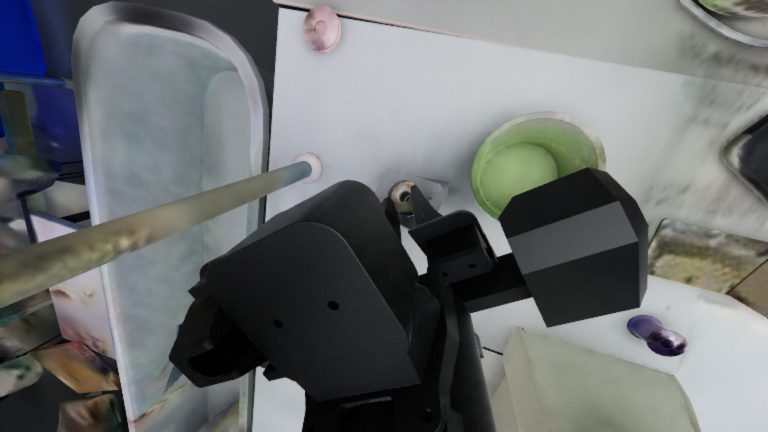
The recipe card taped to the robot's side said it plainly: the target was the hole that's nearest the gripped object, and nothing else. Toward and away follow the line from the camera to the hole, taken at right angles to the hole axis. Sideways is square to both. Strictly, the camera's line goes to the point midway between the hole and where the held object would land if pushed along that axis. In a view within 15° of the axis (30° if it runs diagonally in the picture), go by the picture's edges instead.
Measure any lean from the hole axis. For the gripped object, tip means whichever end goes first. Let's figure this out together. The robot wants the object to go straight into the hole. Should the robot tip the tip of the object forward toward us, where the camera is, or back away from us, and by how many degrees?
Forward toward us, 6 degrees.
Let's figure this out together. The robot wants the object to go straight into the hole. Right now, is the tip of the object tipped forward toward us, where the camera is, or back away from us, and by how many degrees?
Back away from us, 6 degrees.
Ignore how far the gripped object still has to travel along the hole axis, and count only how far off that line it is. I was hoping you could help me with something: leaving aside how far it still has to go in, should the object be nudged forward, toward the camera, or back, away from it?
back
